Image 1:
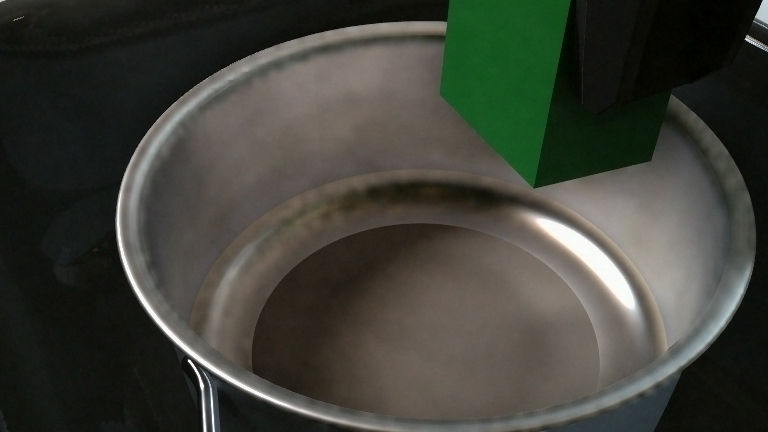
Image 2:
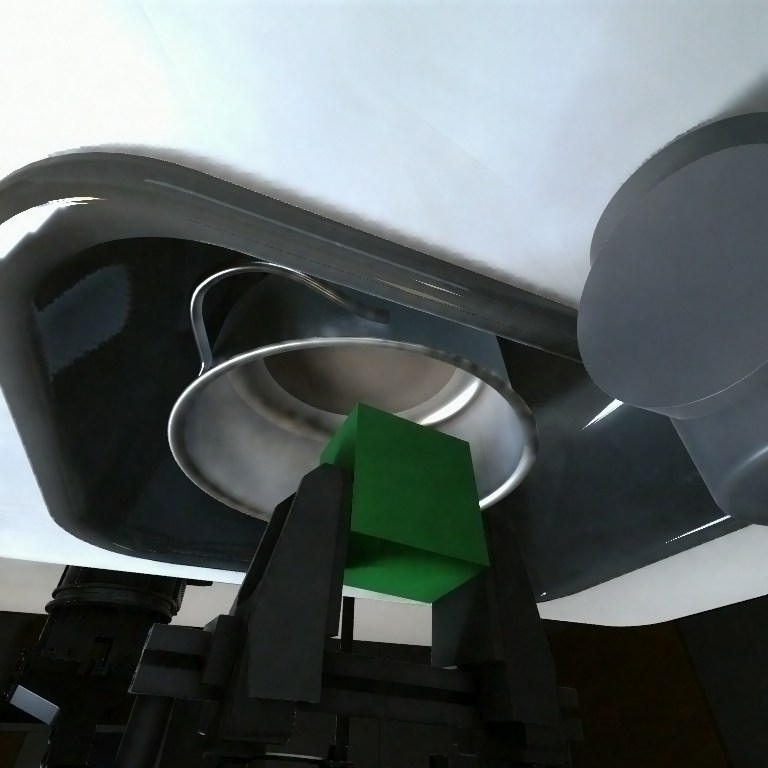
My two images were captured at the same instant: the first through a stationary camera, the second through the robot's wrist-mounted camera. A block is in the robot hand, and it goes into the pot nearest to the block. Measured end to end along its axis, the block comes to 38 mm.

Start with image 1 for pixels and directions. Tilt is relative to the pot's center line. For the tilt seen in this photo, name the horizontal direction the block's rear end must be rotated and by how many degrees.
Left, 2.6°

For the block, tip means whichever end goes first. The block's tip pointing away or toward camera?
toward

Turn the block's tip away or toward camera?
away

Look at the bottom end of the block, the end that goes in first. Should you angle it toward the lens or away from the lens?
away

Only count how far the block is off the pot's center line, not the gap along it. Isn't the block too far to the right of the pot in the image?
Yes

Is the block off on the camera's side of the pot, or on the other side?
the other side

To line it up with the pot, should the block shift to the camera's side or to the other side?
the camera's side

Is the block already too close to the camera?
No
